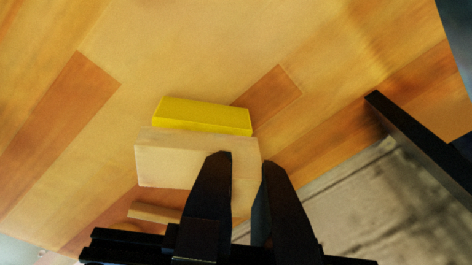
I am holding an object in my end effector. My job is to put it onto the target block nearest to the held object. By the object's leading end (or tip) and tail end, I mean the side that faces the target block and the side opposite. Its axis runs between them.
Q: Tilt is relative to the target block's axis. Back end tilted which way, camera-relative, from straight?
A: Away from the camera.

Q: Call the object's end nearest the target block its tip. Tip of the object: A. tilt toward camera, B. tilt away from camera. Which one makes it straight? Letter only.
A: B

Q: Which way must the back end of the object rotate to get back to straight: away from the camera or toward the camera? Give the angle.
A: Toward the camera, 5°

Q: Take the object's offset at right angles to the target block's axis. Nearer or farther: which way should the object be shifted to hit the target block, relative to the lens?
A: Farther

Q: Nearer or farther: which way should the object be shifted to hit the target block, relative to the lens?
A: Farther

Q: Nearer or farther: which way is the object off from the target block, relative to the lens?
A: Nearer
